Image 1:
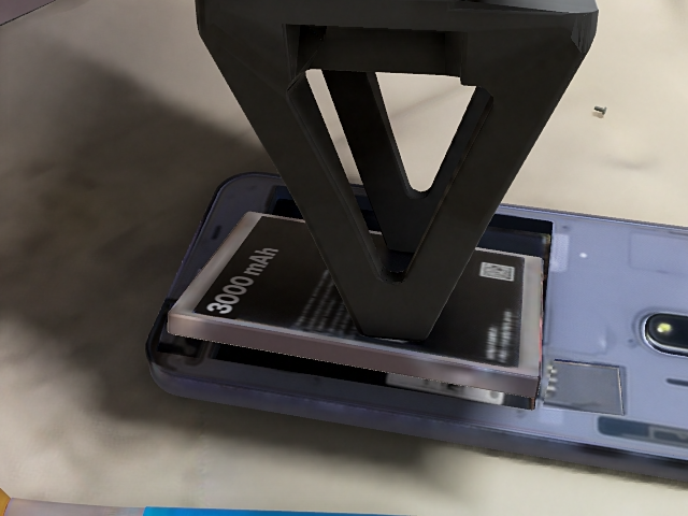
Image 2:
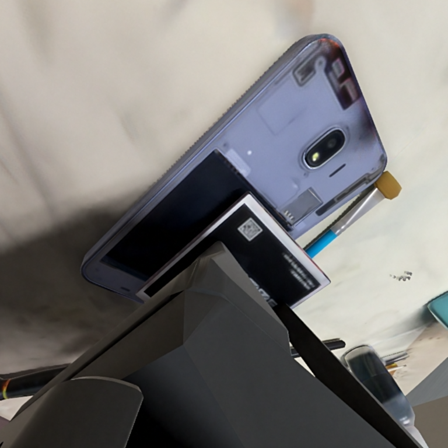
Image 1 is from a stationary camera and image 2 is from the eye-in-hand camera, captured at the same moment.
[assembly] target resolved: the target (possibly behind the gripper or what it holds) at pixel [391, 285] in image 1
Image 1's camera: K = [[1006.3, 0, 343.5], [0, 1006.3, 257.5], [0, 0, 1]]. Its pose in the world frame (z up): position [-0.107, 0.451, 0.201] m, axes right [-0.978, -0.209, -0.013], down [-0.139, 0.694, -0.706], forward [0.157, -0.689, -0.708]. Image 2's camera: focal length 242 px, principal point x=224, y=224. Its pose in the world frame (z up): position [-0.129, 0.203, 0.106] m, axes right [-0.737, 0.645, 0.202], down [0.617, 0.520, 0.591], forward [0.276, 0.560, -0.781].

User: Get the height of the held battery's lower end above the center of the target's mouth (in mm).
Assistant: 15.1

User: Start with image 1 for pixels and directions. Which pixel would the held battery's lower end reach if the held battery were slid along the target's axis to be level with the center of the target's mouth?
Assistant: x=370, y=342

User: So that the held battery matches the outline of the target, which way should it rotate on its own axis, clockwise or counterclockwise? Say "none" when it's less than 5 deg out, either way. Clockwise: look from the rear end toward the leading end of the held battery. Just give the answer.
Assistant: none

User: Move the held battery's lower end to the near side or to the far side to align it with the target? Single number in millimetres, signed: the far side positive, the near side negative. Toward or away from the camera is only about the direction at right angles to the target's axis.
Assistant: 19.7

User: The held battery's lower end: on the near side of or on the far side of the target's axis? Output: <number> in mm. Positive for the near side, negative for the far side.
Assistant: 19.7

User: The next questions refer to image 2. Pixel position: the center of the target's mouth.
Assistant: x=202, y=244

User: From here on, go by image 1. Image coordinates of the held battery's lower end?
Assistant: x=371, y=301

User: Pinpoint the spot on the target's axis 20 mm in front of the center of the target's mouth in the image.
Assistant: x=393, y=229

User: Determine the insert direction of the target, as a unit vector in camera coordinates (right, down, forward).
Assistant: [0.01, 0.71, 0.71]

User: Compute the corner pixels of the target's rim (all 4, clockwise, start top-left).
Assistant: x=276, y=184, x=554, y=220, x=536, y=411, x=207, y=358

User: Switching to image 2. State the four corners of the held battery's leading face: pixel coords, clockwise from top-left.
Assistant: x=137, y=288, x=248, y=189, x=328, y=277, x=217, y=354

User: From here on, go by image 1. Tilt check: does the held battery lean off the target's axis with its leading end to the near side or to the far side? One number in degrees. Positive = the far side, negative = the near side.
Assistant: -21

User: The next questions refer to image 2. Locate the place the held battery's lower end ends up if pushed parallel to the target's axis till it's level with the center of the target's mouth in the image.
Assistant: x=225, y=262

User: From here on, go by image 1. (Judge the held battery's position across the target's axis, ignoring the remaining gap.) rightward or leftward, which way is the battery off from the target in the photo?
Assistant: leftward

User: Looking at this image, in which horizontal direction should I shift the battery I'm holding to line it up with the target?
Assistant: To the right.

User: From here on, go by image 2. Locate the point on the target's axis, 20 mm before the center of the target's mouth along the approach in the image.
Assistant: x=208, y=272

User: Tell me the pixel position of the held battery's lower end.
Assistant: x=231, y=282
